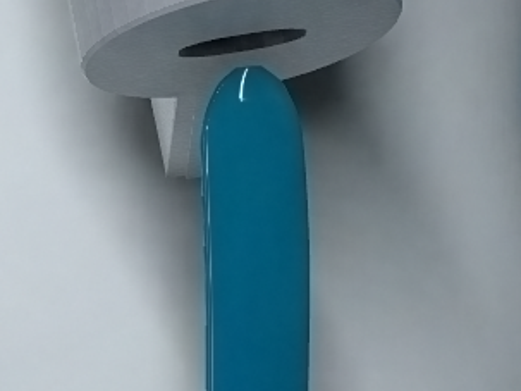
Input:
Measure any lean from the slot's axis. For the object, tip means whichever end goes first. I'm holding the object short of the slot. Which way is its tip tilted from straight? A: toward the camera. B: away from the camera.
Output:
A
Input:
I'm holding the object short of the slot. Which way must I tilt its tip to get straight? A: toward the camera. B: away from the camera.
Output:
B
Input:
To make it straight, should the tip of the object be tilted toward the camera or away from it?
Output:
The tip should be tilted 24° away from the camera.
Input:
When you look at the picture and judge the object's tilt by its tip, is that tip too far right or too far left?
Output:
The tip is too far right.
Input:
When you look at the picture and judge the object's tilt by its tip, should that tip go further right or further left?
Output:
The tip should go further left.
